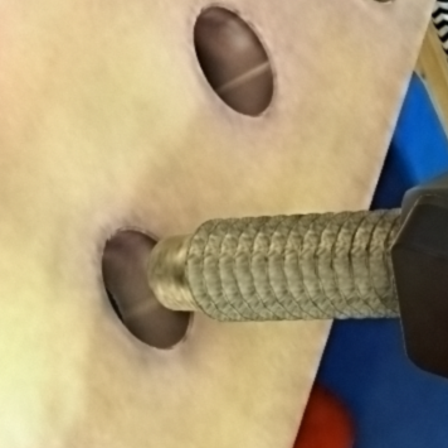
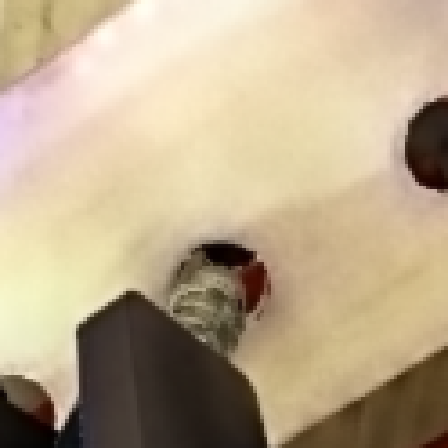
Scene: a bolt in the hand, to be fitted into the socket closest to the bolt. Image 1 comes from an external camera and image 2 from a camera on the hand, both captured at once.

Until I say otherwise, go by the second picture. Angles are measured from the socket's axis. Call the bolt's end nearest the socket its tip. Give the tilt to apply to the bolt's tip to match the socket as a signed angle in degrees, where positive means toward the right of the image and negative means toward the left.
-10°
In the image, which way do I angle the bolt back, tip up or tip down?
Tip down
